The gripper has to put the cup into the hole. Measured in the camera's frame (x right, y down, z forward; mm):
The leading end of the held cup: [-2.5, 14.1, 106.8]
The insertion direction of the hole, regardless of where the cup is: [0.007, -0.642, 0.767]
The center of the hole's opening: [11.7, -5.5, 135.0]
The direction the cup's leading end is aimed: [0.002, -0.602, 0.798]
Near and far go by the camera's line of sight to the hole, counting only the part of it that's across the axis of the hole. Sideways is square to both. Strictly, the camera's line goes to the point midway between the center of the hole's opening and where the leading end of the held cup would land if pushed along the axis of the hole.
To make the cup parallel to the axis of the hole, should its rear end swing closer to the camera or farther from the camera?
Farther
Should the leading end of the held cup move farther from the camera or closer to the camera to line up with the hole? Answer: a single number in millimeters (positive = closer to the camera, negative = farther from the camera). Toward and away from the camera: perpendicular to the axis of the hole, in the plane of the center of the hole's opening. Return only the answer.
-4
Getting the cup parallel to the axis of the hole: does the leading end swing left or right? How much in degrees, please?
0°
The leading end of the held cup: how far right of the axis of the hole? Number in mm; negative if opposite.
-14
